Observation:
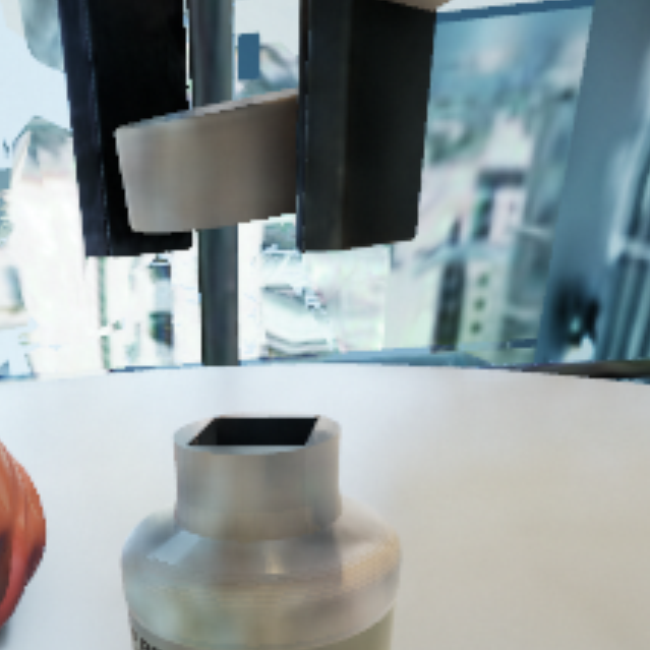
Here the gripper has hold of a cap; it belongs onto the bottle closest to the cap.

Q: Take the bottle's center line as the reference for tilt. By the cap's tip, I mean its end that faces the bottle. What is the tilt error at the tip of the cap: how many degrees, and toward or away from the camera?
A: 7° away from the camera
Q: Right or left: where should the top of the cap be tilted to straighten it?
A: right
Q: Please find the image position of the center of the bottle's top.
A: [255, 430]
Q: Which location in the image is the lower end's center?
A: [252, 202]
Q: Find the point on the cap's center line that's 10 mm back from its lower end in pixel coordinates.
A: [245, 125]
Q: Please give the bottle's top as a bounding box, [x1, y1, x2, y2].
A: [171, 410, 340, 454]
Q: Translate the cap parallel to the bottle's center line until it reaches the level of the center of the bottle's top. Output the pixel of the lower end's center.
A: [256, 431]
